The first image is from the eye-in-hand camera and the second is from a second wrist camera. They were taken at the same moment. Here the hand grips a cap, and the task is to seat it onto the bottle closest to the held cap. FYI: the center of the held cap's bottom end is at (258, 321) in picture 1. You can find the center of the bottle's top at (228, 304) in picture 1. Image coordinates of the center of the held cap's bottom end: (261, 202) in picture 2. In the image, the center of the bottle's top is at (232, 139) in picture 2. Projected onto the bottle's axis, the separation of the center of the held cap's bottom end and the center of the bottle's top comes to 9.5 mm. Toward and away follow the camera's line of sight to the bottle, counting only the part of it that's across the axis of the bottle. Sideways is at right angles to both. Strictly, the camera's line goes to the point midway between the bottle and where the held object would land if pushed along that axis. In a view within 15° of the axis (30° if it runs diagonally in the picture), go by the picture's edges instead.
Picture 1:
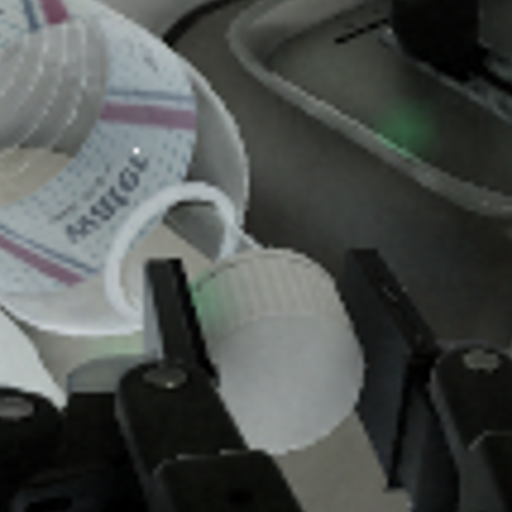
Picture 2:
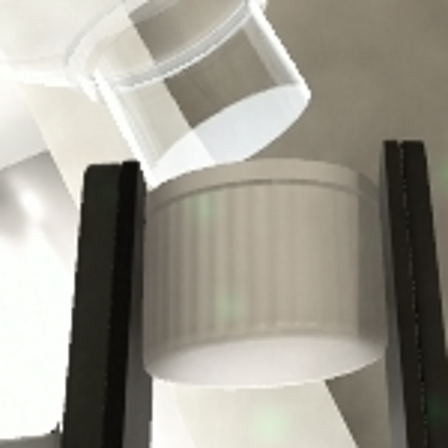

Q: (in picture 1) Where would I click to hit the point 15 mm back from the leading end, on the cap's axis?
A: (275, 375)
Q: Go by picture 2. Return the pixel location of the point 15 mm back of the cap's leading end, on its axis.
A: (265, 334)
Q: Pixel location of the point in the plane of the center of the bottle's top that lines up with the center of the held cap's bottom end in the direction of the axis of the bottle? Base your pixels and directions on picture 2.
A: (223, 135)
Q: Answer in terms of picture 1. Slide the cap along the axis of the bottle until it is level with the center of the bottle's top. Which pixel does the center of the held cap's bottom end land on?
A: (224, 292)
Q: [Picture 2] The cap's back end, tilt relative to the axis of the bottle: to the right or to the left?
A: Left
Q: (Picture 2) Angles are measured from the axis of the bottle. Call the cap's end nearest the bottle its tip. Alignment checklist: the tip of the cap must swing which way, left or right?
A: left
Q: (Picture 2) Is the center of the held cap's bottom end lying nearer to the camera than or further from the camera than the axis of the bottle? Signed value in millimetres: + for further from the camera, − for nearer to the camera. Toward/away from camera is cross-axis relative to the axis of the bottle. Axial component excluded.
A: -2.9
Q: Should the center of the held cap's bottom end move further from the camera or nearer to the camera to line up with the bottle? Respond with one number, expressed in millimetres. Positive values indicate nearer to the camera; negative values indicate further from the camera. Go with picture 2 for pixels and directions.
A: -2.9
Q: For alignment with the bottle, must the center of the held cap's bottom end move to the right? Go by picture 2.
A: Yes
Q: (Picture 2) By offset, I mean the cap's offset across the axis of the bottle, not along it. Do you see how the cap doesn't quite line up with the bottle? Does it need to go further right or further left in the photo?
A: It needs to go further right.
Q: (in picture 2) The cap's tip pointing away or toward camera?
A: away
